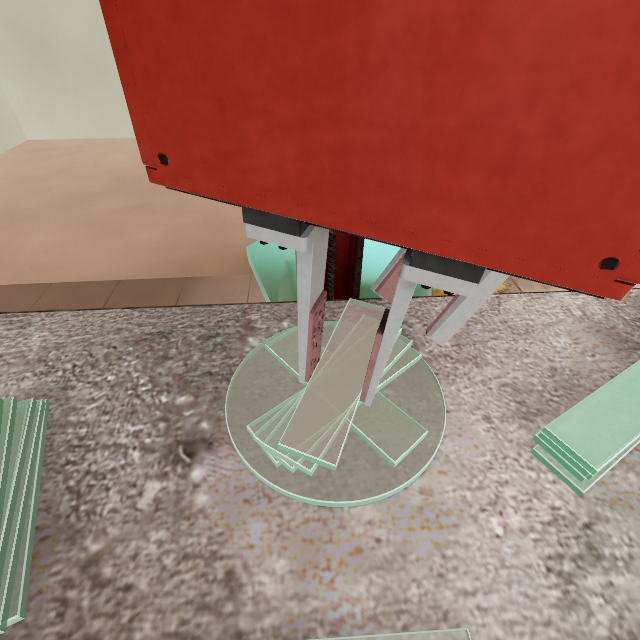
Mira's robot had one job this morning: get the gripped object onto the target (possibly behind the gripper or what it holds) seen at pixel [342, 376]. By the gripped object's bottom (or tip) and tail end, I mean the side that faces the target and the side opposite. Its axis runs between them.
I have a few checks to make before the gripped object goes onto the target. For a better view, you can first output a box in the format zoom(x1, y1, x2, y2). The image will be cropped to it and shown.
zoom(130, 220, 440, 530)
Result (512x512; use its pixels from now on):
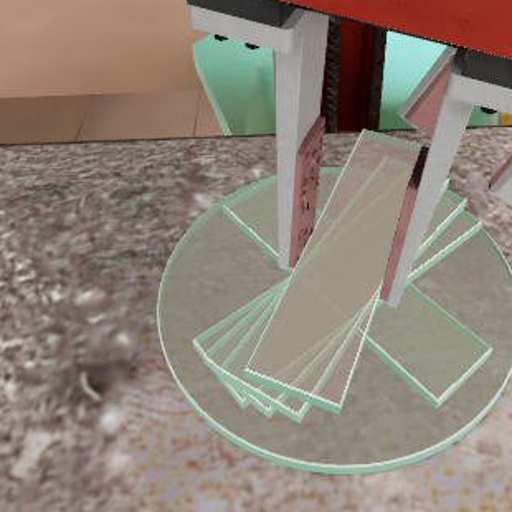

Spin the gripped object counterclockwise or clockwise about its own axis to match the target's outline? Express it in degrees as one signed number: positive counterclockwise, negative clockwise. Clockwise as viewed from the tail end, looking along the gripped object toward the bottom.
-10.6

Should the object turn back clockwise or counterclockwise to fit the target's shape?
clockwise

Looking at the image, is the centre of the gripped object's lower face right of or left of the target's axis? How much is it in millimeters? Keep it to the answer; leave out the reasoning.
0.5 mm right

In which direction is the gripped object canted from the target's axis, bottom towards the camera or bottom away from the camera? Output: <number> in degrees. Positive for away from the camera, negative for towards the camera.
1.6

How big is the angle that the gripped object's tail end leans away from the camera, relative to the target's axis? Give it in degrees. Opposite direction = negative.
-1.6

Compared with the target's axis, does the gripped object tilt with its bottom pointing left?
yes

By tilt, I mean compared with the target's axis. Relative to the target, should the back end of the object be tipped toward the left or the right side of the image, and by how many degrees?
Toward the left side, 4.4 degrees

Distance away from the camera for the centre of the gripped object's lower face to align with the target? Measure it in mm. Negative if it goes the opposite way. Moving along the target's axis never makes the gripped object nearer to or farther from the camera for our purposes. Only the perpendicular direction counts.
0.1

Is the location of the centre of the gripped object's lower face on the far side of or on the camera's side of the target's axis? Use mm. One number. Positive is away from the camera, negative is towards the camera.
-0.1

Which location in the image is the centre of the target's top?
(350, 259)

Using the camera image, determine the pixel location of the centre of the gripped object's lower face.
(353, 246)

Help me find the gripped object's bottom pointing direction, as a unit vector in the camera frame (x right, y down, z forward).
[-0.07, 0.73, 0.68]

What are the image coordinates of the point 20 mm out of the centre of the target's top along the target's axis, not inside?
(353, 221)

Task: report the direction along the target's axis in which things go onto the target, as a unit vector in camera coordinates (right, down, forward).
[0.00, 0.75, 0.66]

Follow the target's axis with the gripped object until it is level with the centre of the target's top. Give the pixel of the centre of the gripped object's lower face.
(352, 259)
